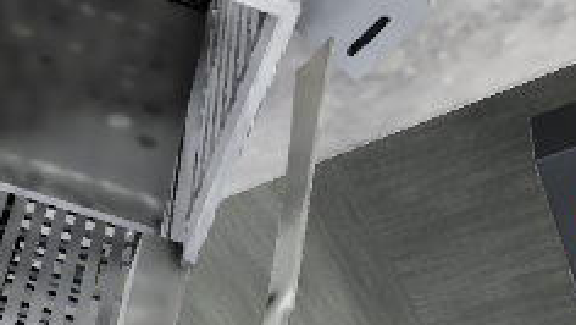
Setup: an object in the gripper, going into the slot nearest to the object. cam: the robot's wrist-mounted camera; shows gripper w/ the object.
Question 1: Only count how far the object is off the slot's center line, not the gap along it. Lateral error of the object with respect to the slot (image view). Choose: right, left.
Left
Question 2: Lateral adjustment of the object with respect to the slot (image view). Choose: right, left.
Right
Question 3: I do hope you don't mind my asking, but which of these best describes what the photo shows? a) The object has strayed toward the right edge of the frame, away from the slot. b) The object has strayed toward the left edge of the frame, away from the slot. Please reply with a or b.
b
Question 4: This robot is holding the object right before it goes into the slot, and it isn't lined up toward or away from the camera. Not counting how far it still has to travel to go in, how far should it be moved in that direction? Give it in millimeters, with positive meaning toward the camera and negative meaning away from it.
-4.6 mm
